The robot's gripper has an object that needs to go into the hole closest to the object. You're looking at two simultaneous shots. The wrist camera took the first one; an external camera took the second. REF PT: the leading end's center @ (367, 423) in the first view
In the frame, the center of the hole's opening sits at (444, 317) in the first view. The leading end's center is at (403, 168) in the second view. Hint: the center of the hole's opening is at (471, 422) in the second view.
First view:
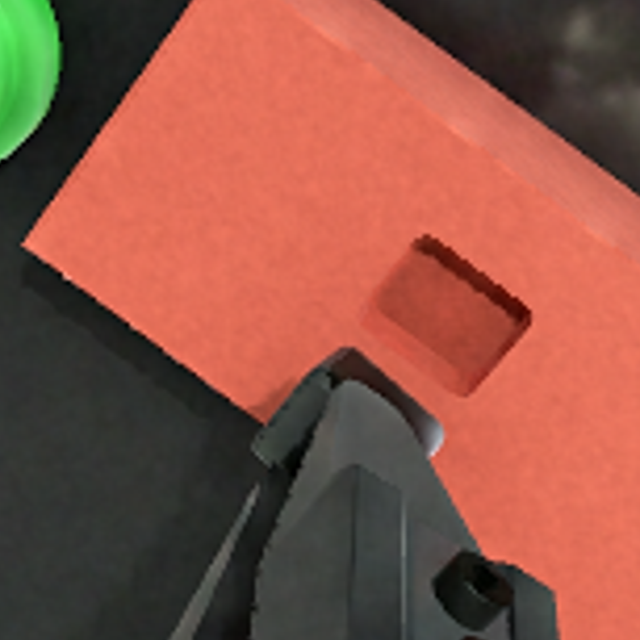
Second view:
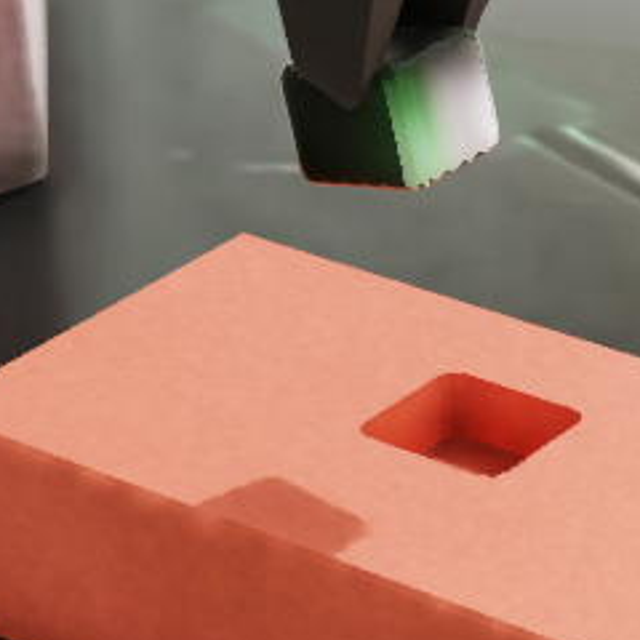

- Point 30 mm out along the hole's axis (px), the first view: (403, 431)
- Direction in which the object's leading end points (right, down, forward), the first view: [0.40, -0.17, 0.90]
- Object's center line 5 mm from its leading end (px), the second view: (391, 112)
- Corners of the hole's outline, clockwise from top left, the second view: (350, 431), (449, 368), (591, 414), (493, 480)
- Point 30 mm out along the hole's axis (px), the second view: (452, 110)
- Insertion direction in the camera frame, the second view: [0.03, 0.86, 0.51]
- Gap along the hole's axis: 25.5 mm
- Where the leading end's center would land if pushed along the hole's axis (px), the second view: (421, 432)
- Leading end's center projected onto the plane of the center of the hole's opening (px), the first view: (406, 327)
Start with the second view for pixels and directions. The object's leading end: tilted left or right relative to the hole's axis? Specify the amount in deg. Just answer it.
8° right
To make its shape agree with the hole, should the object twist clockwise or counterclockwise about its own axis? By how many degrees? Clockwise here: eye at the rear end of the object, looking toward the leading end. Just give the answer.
0°
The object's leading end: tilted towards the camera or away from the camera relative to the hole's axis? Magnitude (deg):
8° towards
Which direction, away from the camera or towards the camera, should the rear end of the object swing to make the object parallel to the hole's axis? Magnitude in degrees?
8° towards
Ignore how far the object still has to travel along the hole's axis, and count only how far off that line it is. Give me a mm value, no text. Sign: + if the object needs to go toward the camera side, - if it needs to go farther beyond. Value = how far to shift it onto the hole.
-1.2
